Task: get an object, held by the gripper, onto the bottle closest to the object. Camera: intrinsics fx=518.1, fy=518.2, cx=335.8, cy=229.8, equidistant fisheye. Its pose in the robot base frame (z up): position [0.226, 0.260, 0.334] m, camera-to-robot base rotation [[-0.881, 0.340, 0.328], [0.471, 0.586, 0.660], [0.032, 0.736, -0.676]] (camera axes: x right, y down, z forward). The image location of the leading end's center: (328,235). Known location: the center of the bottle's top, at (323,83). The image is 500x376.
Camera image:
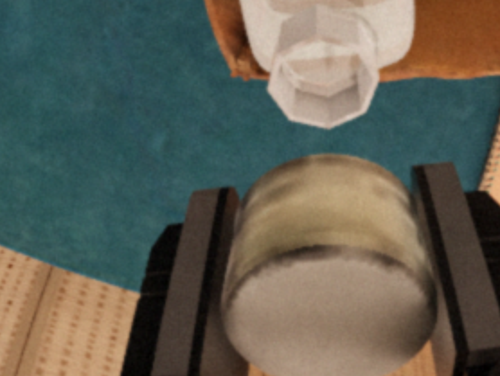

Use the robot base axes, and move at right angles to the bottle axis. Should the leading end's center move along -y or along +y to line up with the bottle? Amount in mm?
2.2 mm -y
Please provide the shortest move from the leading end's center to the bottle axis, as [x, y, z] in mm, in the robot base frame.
[-0.9, -2.2, 0.0]
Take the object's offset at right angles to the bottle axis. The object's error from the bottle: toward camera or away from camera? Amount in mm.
Away from camera, 2.4 mm.
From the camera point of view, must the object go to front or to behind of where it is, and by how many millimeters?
To front, 2.4 mm
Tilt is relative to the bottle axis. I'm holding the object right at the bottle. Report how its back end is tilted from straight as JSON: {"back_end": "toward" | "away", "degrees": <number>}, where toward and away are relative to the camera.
{"back_end": "toward", "degrees": 10}
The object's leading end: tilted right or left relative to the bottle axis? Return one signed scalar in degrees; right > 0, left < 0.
0
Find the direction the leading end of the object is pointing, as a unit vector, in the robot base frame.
[0.07, 0.15, -0.99]
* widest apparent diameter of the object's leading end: 188 px
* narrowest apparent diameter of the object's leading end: 148 px
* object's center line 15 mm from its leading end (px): (329,297)
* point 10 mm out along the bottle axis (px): (323,107)
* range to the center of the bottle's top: 12.3 cm
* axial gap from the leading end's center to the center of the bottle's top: 45.5 mm
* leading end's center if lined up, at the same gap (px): (326,226)
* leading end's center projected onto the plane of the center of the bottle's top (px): (324,92)
